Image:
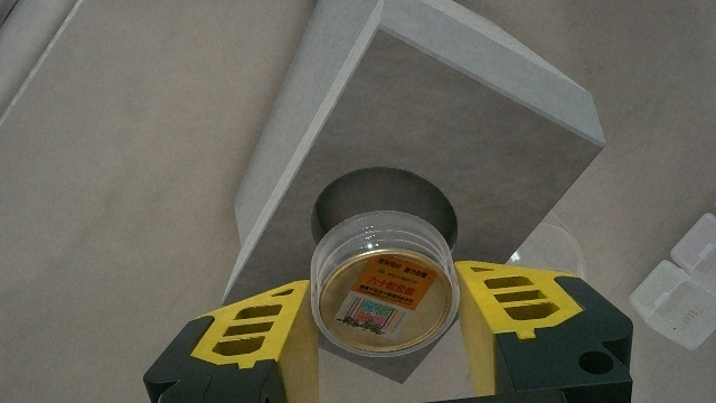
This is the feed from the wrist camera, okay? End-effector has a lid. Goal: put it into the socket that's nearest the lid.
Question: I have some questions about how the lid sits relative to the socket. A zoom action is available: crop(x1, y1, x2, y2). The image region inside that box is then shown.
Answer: crop(220, 120, 500, 400)
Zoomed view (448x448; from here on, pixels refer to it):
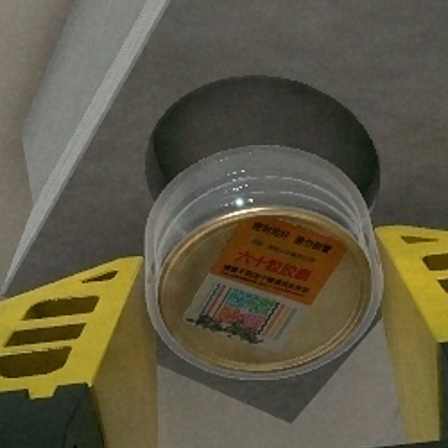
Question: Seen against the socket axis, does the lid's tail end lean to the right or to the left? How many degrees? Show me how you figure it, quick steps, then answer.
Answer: Leading end at [257, 238]
10 mm back along its center line: [262, 275]
If it were straight, that would be at [252, 277]
The difference has a component of 10.0 px to the right
At about 6.07 px/mm, that's 10.0 / 6.07 = 1.6 mm
Its tail end leans asin(1.6 / 10) = 9° that way, so its leading end points to the left
Answer: Right, 9°
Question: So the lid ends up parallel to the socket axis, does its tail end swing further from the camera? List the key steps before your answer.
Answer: Leading end at [257, 238]
10 mm back along its center line: [262, 275]
If it were straight, that would be at [252, 277]
The difference has a component of 2.1 px nearer to the camera
At about 4.55 px/mm, that's 2.1 / 4.55 = 0.5 mm
Its tail end leans asin(0.5 / 10) = 3° that way, so its leading end points further from the camera
Answer: Yes
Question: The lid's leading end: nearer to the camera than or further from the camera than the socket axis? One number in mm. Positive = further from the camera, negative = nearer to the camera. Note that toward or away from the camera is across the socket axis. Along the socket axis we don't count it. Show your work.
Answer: Leading end at [257, 238], socket at [261, 175]
Gap along the axis ≈ 14.5 mm
Pushed straight in, it lands at [264, 187]
Its miss has a component of 11.0 px further from the camera
Scale that way ≈ 4.4 px/mm
Offset = 11.0 / 4.4 = 2.5 mm
Answer: 2.5
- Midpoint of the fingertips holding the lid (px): [262, 269]
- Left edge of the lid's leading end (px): [144, 234]
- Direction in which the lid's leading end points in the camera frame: [-0.06, -0.54, 0.84]
